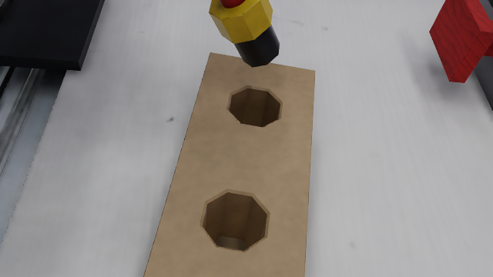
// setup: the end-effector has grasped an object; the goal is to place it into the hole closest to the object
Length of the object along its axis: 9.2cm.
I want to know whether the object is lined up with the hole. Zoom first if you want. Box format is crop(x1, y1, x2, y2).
crop(180, 0, 370, 190)
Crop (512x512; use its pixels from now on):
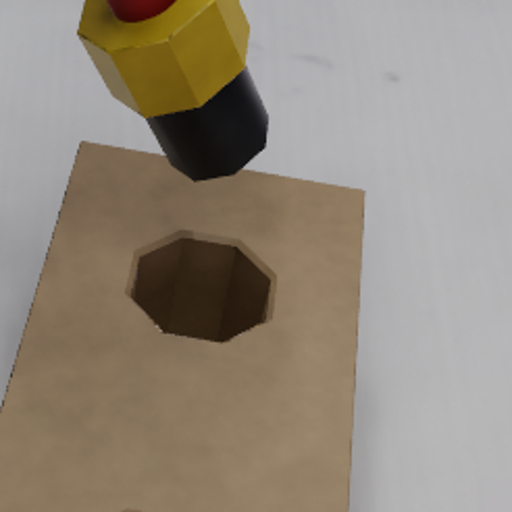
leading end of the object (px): [220, 142]
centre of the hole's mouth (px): [202, 284]
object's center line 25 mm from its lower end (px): [161, 22]
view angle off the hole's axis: 44 degrees
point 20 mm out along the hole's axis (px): [217, 199]
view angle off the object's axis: 49 degrees
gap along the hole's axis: 29 mm
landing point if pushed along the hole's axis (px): [198, 269]

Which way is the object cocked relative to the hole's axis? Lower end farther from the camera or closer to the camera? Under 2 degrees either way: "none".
farther

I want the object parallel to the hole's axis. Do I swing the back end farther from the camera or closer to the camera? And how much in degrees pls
farther, 8 degrees

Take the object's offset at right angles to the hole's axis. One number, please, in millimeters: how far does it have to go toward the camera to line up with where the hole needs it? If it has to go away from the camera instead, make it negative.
+3 mm

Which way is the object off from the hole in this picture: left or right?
left

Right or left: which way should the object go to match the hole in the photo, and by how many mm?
Right, 1 mm

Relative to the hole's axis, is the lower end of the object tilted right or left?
right

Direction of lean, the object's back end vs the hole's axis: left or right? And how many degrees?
left, 27 degrees
